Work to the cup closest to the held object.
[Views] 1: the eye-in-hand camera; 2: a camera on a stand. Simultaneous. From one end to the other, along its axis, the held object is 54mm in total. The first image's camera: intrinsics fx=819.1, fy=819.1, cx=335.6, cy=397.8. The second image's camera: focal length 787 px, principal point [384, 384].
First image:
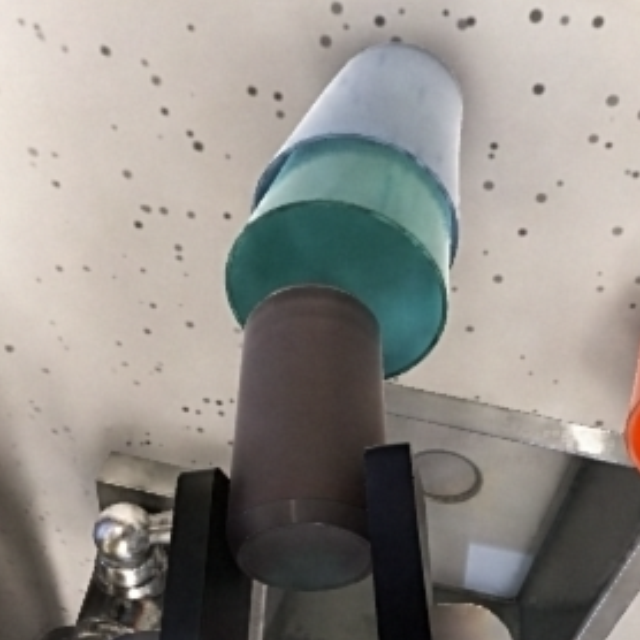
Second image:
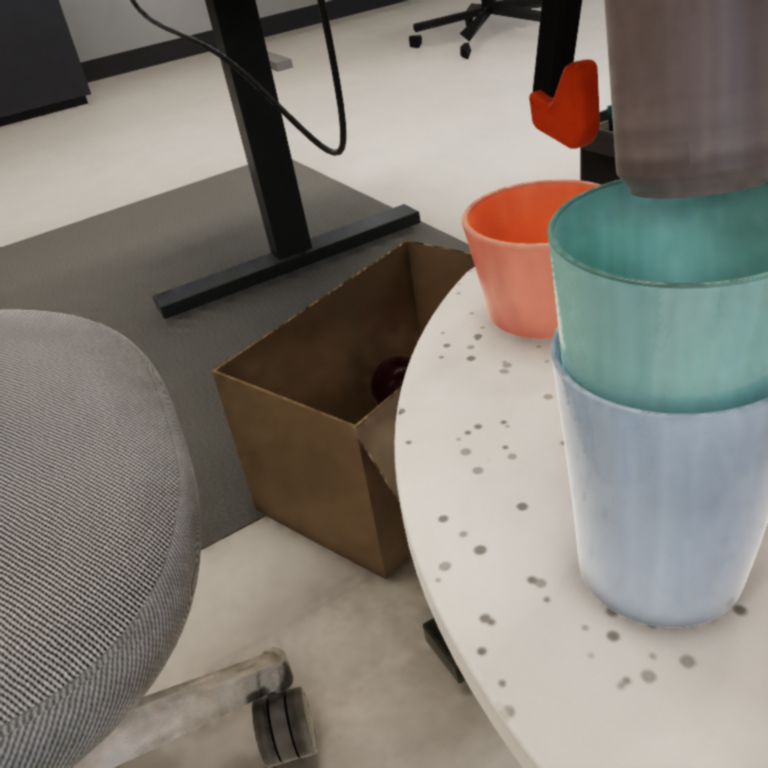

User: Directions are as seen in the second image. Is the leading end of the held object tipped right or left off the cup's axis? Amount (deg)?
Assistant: 6° right
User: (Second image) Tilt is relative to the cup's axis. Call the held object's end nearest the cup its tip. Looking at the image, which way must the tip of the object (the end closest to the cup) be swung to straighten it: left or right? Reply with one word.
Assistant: left
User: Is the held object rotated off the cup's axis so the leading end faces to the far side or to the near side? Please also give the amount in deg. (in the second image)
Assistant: 12° to the near side
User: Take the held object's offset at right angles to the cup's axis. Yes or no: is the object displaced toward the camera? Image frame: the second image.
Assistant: Yes
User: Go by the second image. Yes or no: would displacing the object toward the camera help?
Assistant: No
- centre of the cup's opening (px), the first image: [334, 299]
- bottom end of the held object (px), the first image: [312, 323]
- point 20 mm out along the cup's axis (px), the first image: [313, 362]
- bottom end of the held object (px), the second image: [700, 183]
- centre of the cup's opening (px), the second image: [681, 222]
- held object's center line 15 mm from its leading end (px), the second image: [698, 92]
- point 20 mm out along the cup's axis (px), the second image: [689, 111]
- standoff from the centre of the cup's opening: 7.9 mm
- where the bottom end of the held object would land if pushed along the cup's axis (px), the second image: [697, 225]
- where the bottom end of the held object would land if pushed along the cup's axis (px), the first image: [321, 300]
